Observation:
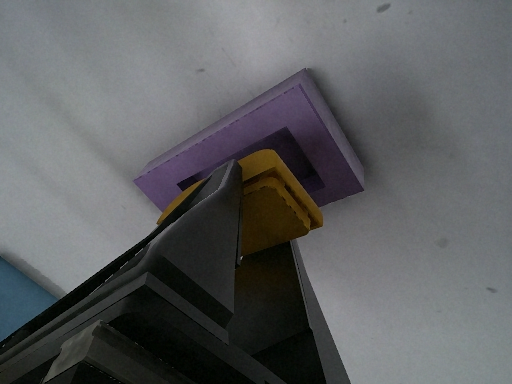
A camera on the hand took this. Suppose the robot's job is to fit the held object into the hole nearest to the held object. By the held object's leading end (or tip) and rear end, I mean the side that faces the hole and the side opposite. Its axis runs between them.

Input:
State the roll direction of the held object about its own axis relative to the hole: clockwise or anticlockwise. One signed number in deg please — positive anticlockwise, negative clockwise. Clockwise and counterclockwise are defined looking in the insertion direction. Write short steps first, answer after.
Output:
Across its leading end, its midline runs from (221, 169) to (265, 217)
Matched to the hole, that would run from (222, 168) to (264, 218)
So it's rolled about 1° anticlockwise
=> 1

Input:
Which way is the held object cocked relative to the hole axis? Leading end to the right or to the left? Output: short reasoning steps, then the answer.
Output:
Leading end at (244, 194)
10 mm back along its center line: (239, 209)
If it were straight, that would be at (238, 208)
The difference has a component of 0.9 px to the right
At about 2.36 px/mm, that's 0.9 / 2.36 = 0.4 mm
Its rear end leans asin(0.4 / 10) = 2° that way, so its leading end points to the left
=> Left

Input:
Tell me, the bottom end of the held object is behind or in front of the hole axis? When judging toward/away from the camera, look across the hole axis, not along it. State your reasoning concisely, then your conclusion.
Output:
Leading end at (244, 194), hole at (246, 185)
Gap along the axis ≈ 8.7 mm
Pushed straight in, it lands at (249, 183)
Its miss has a component of 2.6 px toward the viewer
Scale that way ≈ 1.68 px/mm
Offset = 2.6 / 1.68 = 1.5 mm
=> In front

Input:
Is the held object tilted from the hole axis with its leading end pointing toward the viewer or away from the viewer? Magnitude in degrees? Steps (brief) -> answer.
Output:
Leading end at (244, 194)
10 mm back along its center line: (239, 209)
If it were straight, that would be at (238, 208)
The difference has a component of 0.9 px away from the viewer
At about 1.74 px/mm, that's 0.9 / 1.74 = 0.5 mm
Its rear end leans asin(0.5 / 10) = 3° that way, so its leading end points toward the viewer
=> Toward, 3°

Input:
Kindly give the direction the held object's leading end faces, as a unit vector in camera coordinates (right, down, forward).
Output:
[0.20, -0.64, 0.74]

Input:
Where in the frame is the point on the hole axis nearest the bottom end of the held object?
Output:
(242, 196)

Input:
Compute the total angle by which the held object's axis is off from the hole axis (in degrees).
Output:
4°
